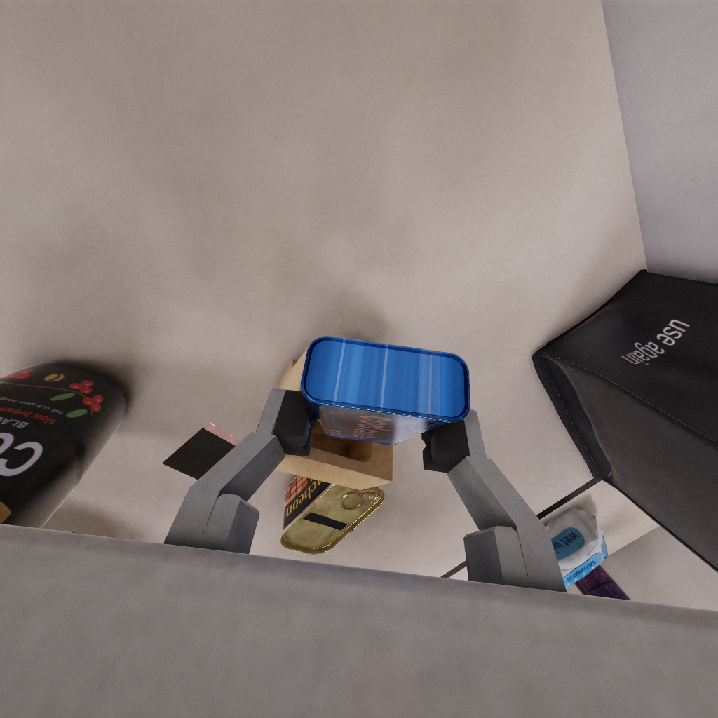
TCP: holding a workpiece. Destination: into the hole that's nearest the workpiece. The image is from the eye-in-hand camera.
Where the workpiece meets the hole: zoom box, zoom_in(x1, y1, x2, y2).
zoom_in(230, 260, 540, 570)
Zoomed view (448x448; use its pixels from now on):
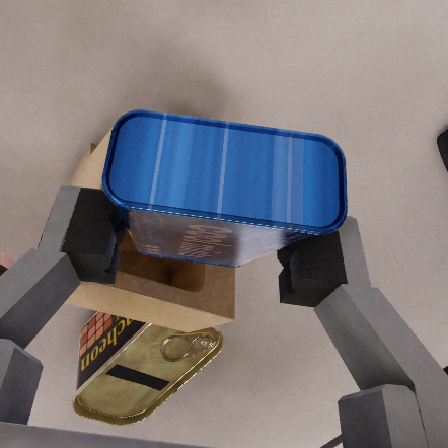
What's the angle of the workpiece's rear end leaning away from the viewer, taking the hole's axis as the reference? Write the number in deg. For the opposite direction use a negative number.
-30.7
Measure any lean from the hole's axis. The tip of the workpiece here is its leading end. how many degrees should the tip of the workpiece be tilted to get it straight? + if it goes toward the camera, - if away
+30.7°
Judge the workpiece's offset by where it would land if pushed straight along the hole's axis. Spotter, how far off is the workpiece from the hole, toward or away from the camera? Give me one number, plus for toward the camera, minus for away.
-1.0 mm
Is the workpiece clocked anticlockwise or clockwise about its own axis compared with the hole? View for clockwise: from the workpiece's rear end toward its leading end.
Anticlockwise
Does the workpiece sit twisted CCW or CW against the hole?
It sits twisted 2.9° CCW.
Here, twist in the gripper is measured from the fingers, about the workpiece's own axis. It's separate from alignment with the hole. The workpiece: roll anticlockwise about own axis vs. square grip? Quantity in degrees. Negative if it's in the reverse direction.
-1.0
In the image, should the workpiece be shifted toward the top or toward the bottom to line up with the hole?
Toward the bottom
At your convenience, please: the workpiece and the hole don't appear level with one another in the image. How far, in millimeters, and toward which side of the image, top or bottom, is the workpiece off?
Toward the top, 1.6 mm
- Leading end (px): (192, 236)
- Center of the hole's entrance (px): (161, 258)
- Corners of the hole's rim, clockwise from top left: (118, 221), (205, 251), (203, 295), (108, 268)
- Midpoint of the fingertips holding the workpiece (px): (205, 206)
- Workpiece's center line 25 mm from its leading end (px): (198, 224)
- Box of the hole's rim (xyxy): [108, 221, 205, 295]
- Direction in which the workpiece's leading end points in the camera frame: [-0.06, 0.37, 0.93]
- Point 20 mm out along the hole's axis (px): (188, 243)
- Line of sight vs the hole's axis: 33.0°
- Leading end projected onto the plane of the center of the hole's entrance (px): (161, 253)
